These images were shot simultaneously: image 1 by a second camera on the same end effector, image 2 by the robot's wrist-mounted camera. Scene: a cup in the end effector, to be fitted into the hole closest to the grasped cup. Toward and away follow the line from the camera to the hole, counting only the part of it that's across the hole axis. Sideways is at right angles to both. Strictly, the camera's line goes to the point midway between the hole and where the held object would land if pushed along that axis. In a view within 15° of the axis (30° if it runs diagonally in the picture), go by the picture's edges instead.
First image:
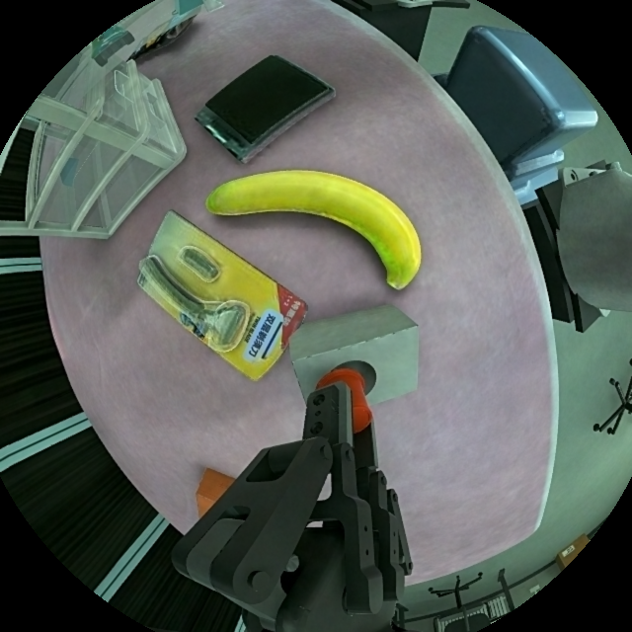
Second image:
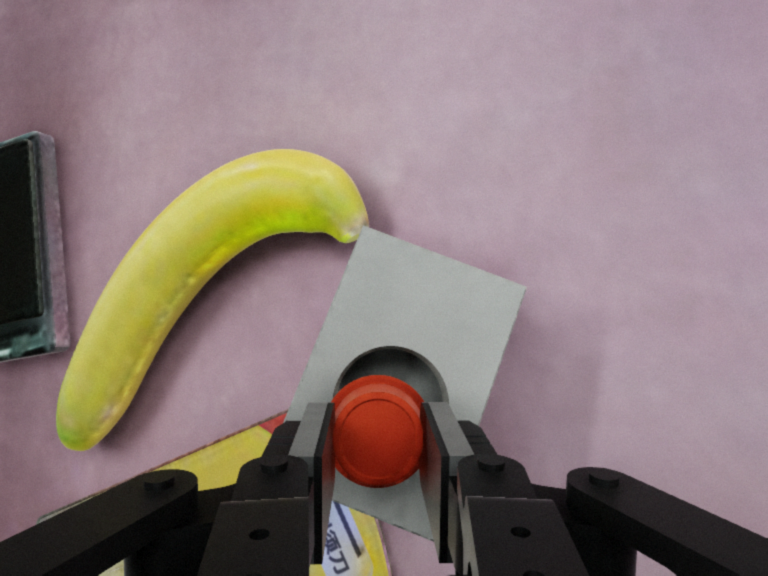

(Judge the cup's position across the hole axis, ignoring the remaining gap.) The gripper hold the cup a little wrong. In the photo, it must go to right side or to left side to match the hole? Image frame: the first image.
Right side

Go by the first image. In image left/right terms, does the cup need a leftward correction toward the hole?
No

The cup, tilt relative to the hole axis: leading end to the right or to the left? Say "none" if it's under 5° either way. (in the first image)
none

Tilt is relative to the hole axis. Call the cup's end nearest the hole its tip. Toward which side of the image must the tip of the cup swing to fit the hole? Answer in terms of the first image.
Right
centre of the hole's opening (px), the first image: (350, 383)
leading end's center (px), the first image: (339, 388)
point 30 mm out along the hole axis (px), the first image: (365, 416)
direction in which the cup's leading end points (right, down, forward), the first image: [-0.17, -0.38, 0.91]
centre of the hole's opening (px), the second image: (390, 404)
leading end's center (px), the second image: (377, 430)
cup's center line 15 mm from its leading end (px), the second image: (377, 434)
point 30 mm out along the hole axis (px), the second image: (393, 410)
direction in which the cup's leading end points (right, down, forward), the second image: [-0.02, 0.19, 0.98]
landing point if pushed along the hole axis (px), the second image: (377, 428)
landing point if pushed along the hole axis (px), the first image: (338, 385)

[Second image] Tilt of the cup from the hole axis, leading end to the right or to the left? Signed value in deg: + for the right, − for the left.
0
